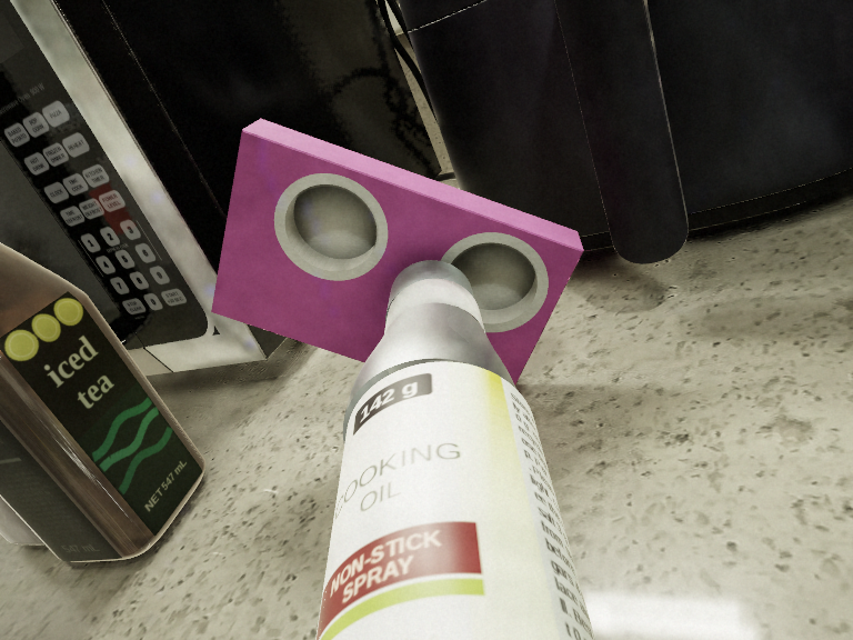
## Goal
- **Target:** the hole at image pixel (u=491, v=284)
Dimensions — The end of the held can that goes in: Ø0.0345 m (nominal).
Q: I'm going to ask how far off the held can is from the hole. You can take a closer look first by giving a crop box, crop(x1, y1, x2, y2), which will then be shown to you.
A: crop(280, 150, 650, 520)
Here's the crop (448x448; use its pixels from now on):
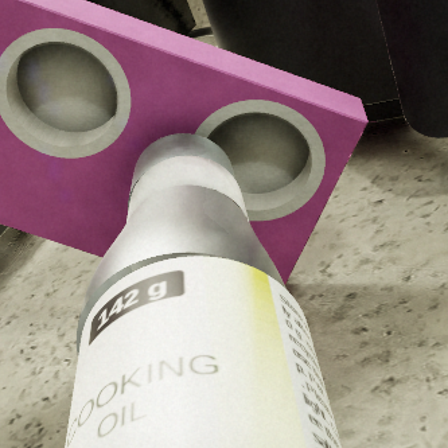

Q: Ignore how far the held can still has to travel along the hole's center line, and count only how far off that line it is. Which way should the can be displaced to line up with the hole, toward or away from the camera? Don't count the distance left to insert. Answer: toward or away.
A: toward

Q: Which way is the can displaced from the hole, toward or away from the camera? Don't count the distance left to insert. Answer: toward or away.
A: away

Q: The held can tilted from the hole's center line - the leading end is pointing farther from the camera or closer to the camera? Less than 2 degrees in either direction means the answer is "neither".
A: neither

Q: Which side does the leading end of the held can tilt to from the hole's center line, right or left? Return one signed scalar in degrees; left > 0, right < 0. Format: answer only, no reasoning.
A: +7

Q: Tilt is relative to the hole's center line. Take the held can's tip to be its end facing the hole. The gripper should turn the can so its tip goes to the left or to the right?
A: So the tip goes to the right.

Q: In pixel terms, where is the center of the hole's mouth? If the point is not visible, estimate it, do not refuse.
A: [255, 163]

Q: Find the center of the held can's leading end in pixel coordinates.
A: [183, 176]

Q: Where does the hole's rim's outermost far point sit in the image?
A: [249, 211]

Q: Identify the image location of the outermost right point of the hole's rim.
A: [311, 168]

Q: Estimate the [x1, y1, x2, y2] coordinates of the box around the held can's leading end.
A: [133, 132, 232, 218]

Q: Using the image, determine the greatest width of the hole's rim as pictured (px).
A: 111

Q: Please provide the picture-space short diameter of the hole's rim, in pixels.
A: 98

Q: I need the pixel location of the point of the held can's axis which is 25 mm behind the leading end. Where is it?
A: [185, 213]

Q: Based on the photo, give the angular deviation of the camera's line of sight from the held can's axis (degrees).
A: 27

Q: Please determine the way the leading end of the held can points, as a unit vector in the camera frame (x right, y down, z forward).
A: [-0.02, -0.48, 0.88]

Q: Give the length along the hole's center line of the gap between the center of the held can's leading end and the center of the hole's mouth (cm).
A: 0.20

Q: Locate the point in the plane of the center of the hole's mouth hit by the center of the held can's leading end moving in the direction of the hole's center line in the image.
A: [183, 174]
